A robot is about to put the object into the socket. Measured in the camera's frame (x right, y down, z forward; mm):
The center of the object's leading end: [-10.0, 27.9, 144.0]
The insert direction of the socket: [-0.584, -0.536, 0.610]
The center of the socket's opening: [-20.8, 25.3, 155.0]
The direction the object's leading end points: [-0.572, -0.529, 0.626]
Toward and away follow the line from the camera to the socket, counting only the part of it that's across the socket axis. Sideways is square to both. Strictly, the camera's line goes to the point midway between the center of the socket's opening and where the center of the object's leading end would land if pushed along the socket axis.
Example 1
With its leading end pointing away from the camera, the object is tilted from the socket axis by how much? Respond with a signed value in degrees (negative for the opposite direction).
1
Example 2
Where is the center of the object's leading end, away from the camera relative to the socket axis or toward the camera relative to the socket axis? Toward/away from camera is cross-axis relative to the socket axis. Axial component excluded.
toward
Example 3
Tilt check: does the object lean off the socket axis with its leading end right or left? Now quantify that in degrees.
0°
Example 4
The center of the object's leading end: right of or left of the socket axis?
right
